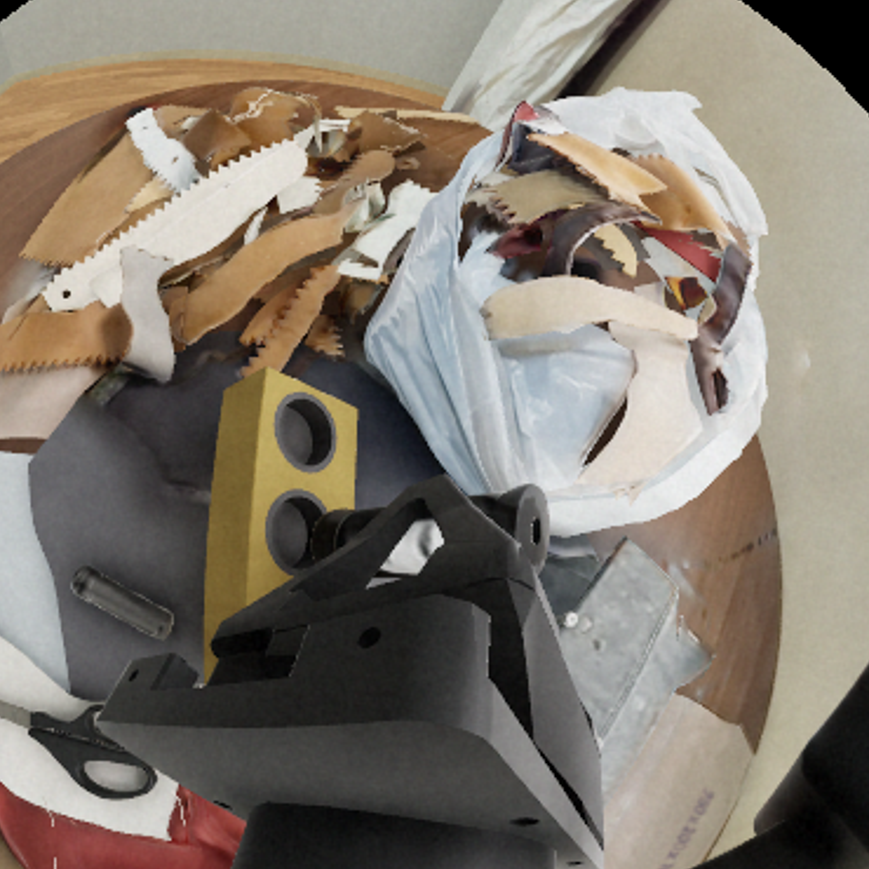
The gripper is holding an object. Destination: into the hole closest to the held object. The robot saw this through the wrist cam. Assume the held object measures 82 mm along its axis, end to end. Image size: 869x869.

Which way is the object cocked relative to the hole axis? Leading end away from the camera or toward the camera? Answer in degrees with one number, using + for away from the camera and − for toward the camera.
4.2
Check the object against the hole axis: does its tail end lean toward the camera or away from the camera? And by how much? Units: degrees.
4.2 deg toward
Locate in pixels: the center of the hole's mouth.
(301,532)
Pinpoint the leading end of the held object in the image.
(337,545)
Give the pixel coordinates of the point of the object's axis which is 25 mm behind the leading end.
(385,542)
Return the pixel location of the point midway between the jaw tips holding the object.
(449,520)
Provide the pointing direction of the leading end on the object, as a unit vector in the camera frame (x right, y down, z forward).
[-0.74, 0.07, 0.67]
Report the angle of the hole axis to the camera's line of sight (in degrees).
41.4
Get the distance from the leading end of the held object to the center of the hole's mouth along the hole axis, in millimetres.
21.4
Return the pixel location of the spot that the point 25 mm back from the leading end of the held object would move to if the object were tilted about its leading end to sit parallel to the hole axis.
(388,541)
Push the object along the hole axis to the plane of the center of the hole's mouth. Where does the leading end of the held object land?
(301,547)
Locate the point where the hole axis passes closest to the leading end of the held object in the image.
(337,528)
